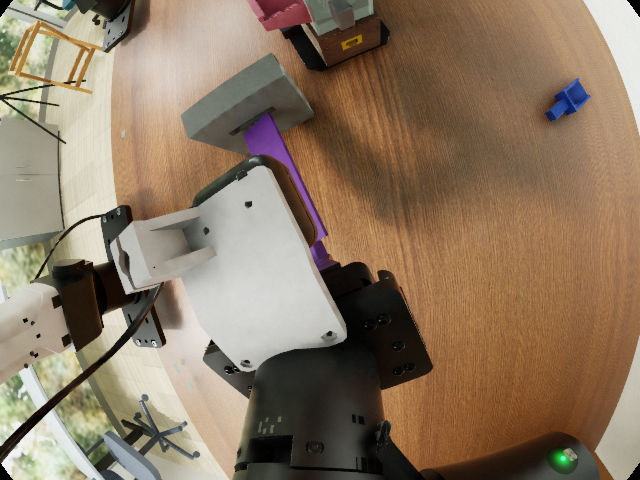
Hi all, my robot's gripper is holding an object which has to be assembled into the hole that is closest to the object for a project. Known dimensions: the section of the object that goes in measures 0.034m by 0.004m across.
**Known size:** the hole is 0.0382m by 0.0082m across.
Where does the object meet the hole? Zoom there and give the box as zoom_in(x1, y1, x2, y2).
zoom_in(200, 70, 300, 170)
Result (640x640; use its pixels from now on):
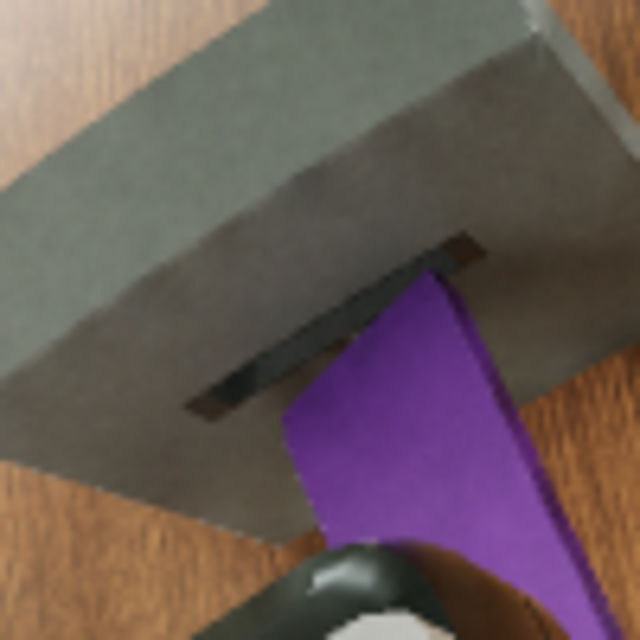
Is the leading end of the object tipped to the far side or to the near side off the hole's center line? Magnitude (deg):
Far side, 6.7 degrees
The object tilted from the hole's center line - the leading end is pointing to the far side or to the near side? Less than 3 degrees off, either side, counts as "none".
Far side
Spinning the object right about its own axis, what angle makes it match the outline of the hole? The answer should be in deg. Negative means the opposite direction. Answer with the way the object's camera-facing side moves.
19.7
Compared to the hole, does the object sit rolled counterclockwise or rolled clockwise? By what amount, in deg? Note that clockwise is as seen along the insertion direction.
Counterclockwise, 19.7 degrees
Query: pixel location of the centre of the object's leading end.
(357, 341)
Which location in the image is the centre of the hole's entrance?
(332, 328)
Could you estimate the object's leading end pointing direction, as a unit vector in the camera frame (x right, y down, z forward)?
[-0.42, -0.90, 0.08]
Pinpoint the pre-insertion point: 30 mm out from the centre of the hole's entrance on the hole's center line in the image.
(413, 510)
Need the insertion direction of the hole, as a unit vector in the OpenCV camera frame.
[-0.42, -0.91, -0.04]
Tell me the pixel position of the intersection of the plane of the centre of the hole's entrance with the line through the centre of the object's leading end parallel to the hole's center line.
(348, 321)
